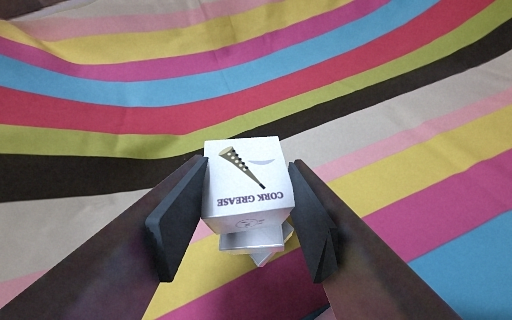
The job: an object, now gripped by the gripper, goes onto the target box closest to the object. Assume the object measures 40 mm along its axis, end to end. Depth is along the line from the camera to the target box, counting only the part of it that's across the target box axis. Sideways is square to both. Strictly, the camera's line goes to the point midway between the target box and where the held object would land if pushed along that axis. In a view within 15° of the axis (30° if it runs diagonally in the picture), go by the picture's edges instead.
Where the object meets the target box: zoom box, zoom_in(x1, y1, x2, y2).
zoom_in(180, 120, 320, 260)
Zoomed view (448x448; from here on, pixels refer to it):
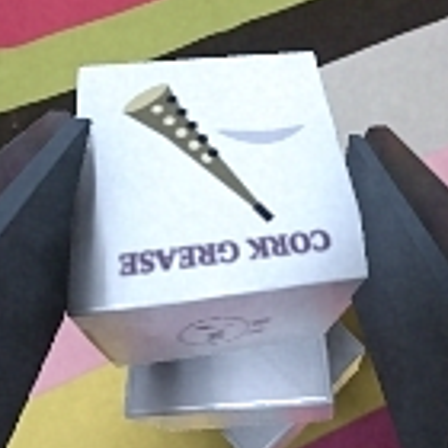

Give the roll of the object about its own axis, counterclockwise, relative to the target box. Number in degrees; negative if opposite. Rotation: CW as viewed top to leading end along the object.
5.6

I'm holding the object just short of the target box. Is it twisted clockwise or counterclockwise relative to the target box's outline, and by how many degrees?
Counterclockwise, 5.6 degrees.

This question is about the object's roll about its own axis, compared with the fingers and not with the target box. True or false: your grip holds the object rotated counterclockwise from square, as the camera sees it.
True

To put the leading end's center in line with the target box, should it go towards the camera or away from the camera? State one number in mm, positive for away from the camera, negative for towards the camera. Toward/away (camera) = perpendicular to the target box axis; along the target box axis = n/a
-6.7

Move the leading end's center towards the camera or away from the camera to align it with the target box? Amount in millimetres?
6.7 mm towards

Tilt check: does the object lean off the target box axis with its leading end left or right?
Left

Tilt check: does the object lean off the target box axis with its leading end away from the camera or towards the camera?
Away

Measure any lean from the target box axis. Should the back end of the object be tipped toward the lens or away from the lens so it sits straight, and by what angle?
Away from the lens, 5.6°

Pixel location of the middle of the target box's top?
[223, 289]

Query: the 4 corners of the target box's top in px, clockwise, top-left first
[139, 202], [306, 185], [336, 405], [121, 419]

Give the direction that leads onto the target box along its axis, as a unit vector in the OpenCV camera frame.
[0.13, 0.57, 0.81]

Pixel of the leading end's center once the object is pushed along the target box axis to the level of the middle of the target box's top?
[213, 261]

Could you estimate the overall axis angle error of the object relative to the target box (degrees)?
11.1
